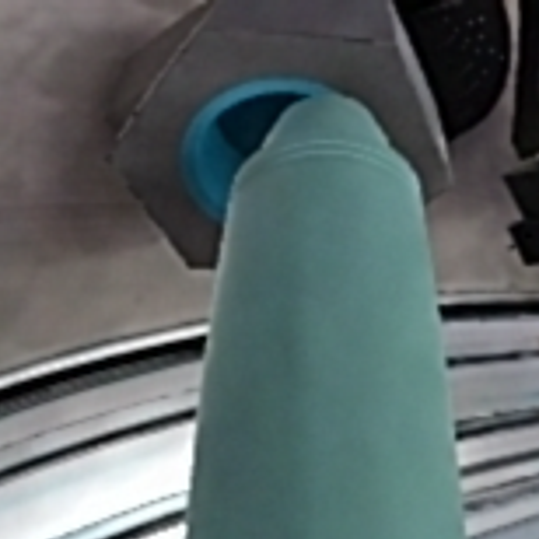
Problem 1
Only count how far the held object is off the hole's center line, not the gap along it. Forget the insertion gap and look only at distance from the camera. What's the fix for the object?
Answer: Move it away from the camera.

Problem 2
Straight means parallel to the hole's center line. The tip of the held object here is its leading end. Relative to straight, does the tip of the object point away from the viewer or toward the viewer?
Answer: toward

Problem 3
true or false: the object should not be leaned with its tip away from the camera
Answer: false

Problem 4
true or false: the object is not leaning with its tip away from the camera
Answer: true

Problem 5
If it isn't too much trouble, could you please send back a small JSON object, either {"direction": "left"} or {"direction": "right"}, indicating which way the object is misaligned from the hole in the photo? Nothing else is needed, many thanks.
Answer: {"direction": "right"}

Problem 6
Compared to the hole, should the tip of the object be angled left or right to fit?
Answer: Right.
